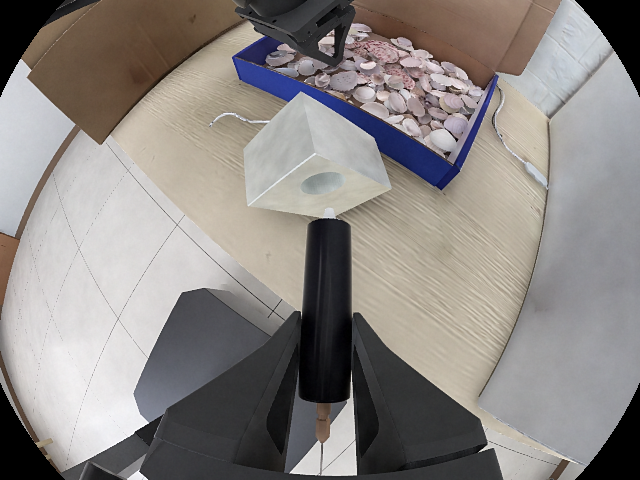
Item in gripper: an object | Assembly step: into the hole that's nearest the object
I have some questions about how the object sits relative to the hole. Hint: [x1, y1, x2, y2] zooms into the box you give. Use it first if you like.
[180, 100, 480, 400]
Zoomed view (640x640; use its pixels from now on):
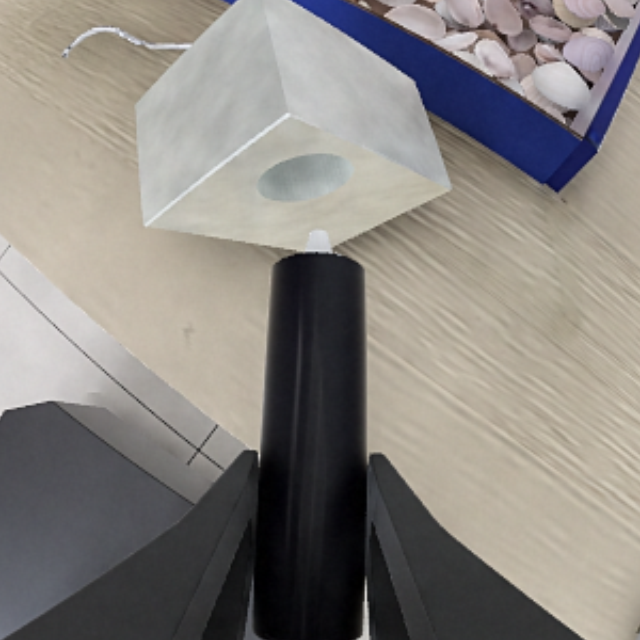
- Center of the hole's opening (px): [305, 179]
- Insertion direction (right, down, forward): [-0.19, -0.95, 0.24]
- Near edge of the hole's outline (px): [299, 156]

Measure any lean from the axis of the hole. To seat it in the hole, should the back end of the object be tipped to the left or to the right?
right
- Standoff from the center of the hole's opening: 16.1 mm
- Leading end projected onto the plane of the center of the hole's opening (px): [306, 179]

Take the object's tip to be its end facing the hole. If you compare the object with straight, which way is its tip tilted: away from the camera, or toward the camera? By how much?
Away from the camera, 11 degrees

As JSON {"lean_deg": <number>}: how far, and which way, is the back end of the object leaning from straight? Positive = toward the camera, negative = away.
{"lean_deg": 11}
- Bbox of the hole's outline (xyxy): [256, 153, 353, 201]
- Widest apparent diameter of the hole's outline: 98 px
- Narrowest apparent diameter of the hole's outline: 44 px
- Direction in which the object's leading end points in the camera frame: [0.03, -0.91, 0.40]
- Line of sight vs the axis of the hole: 63°
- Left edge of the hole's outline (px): [257, 190]
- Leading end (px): [318, 233]
